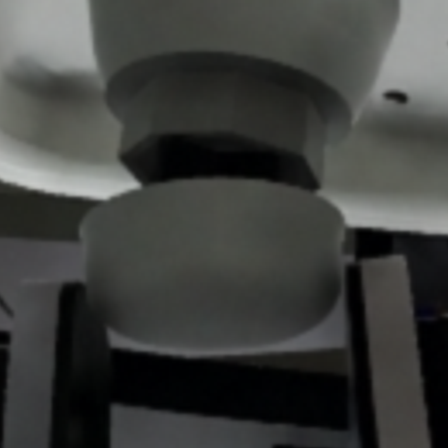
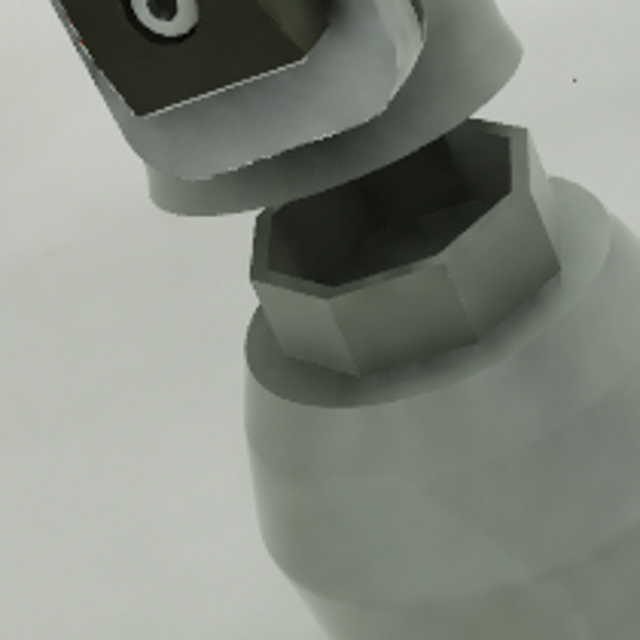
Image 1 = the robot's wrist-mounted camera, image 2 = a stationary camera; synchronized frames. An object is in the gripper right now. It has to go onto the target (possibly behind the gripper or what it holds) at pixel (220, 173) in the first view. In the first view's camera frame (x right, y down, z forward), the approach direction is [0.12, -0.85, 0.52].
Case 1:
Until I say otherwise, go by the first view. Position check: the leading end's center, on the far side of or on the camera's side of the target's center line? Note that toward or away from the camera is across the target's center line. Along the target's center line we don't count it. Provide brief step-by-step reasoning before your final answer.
The first view: leading end at (212, 234), target at (220, 173)
The second view: leading end at (332, 118), target at (387, 203)
Let g be the gap along the axis, d the offset away from the first view's camera, and s the offset to the right in the first view
s ≈ 0.1 mm
In the first view it looks 6.9 mm out along the axis: 0.92 g + 0.38 d = 6.9
In the second view it looks -1.3 mm across the axis (right is positive): 0.84 d + 0.54 s = -1.3
Solving: g = 8.2 mm, d = -1.6 mm
So: camera's side

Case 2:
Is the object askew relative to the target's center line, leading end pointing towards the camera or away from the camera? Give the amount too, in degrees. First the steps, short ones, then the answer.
If it were straight, the object would be seen about 71° from end-on
It's seen about 68° from end-on
Its rear end leans 71 - 68 = 3° towards the camera, so its leading end points away from the camera
So: 3 degrees away
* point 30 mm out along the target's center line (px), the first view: (186, 428)
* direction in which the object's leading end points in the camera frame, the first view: [-0.02, -0.82, 0.57]
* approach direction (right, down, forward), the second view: [0.43, 0.75, 0.51]
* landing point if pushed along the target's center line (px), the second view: (370, 205)
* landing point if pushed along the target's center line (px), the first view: (221, 168)

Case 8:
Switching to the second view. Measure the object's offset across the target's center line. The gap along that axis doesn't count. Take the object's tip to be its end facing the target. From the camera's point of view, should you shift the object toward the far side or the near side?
The near side
